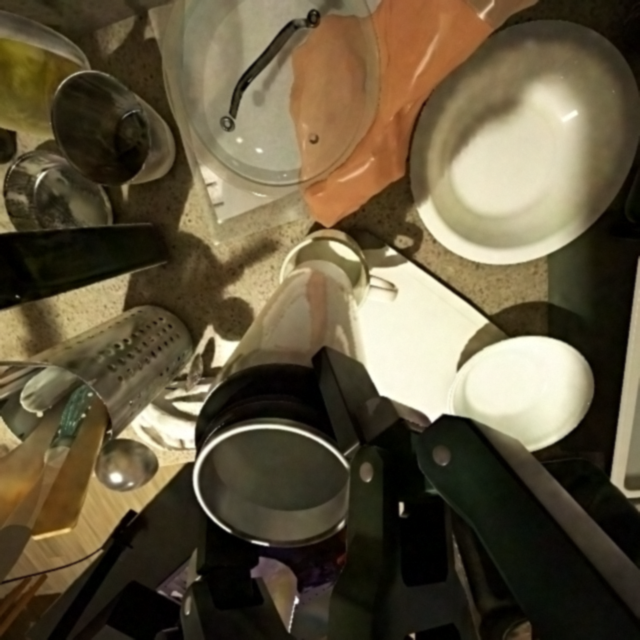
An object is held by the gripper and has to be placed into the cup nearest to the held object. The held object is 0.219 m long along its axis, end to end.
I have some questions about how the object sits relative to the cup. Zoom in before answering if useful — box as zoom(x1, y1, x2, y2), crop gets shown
zoom(120, 180, 430, 490)
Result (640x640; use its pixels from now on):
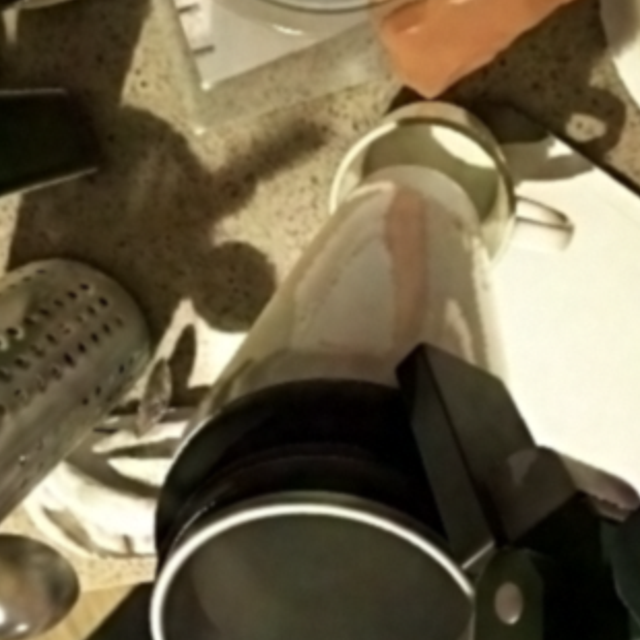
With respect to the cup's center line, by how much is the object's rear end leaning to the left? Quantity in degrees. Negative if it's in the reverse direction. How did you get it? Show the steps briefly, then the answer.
Leading end at [407, 238]
50 mm back along its center line: [399, 274]
If it were straight, that would be at [398, 271]
The difference has a component of 1.7 px to the right
At about 2.51 px/mm, that's 1.7 / 2.51 = 0.7 mm
Its rear end leans asin(0.7 / 50) = 1° that way, so its leading end points to the left
=> -1
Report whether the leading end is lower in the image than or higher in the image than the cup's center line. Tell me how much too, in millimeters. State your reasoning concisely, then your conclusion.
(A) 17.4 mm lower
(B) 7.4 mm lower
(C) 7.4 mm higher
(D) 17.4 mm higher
Leading end at [407, 238], cup at [421, 212]
Gap along the axis ≈ 21.7 mm
Pushed straight in, it lands at [410, 227]
Its miss has a component of 14.5 px toward the bottom of the picture
Scale that way ≈ 1.96 px/mm
Offset = 14.5 / 1.96 = 7.4 mm
=> B
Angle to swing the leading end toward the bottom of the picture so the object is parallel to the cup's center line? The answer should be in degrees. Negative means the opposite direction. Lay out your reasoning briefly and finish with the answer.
Leading end at [407, 238]
50 mm back along its center line: [399, 274]
If it were straight, that would be at [398, 271]
The difference has a component of 2.4 px toward the bottom of the picture
At about 2.39 px/mm, that's 2.4 / 2.39 = 1.0 mm
Its rear end leans asin(1.0 / 50) = 1° that way, so its leading end points toward the top of the picture
=> 1
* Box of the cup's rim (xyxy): [338, 125, 507, 293]
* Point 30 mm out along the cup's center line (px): [418, 227]
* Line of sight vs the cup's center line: 13 degrees
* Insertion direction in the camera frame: [0.07, -0.34, 0.94]
